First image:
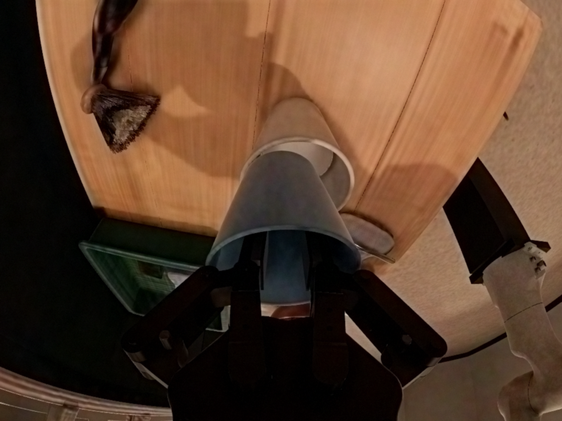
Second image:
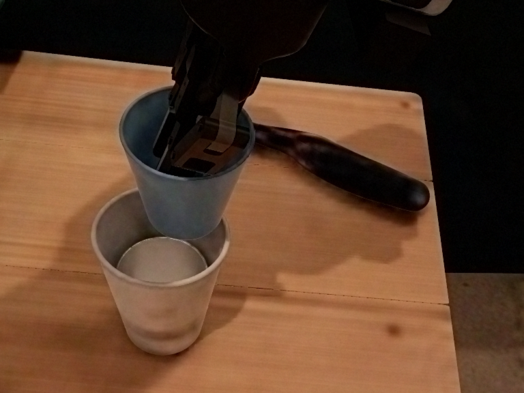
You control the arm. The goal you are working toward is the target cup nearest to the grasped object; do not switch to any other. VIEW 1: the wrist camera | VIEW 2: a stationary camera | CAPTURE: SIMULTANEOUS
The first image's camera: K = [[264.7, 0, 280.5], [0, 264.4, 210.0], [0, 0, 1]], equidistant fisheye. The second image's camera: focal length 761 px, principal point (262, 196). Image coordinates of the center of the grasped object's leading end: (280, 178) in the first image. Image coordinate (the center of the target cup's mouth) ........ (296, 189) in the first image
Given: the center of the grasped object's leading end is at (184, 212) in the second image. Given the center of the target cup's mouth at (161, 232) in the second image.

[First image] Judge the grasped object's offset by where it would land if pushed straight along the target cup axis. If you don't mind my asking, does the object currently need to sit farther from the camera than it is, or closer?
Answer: farther
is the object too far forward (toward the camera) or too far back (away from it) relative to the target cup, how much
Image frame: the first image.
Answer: too far forward, 16.3 mm
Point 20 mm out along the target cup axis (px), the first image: (296, 207)
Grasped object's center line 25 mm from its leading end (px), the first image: (281, 202)
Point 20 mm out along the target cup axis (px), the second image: (161, 212)
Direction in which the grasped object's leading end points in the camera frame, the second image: [-0.10, 0.65, 0.75]
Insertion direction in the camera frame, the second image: [-0.09, 0.69, 0.72]
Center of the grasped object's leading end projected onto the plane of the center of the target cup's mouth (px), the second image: (184, 218)
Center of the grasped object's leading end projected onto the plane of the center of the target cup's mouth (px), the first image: (281, 172)
